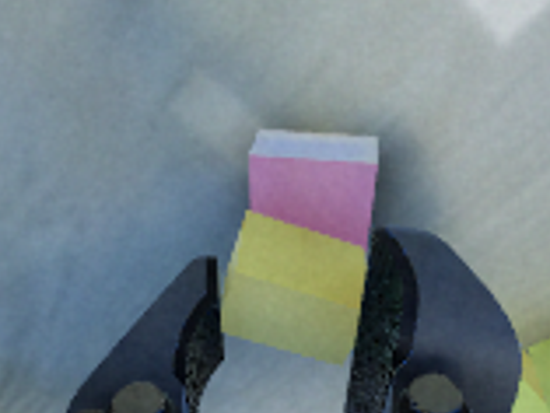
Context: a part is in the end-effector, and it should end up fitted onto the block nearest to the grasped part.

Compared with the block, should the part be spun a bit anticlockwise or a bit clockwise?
anticlockwise
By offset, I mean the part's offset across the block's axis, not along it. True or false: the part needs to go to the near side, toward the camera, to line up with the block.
True
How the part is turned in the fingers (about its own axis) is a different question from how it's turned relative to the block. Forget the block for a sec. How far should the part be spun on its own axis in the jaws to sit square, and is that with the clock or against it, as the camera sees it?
18 degrees against the clock
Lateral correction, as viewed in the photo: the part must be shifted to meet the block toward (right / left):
Right
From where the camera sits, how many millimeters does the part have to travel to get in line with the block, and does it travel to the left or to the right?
1.6 mm, to the right
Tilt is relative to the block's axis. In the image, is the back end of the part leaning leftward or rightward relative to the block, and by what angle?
Rightward, 4°
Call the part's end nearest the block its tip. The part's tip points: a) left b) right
a
